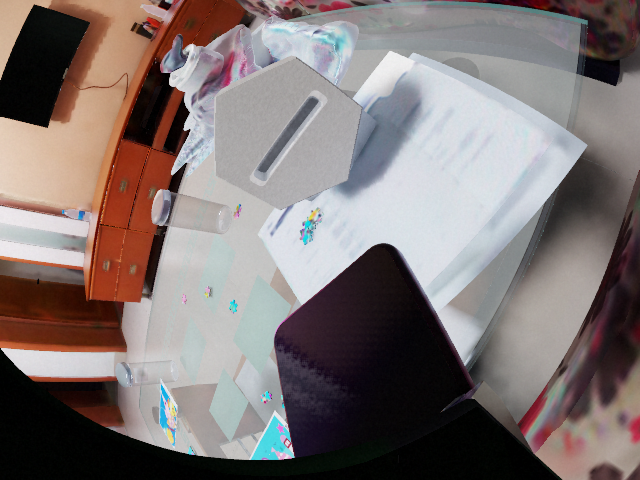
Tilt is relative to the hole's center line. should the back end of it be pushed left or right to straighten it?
left
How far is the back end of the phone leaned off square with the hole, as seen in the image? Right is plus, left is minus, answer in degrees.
2°
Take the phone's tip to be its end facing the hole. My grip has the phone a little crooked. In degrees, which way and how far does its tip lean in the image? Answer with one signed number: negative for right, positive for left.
2°
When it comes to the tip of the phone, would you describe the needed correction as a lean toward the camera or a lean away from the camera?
Away
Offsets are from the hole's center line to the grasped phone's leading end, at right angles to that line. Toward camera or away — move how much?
30.1 mm toward the camera.
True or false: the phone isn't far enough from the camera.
False
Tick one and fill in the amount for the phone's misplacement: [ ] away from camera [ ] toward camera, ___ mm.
Away from camera, 30.1 mm
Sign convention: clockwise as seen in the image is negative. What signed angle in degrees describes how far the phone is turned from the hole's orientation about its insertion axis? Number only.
-5
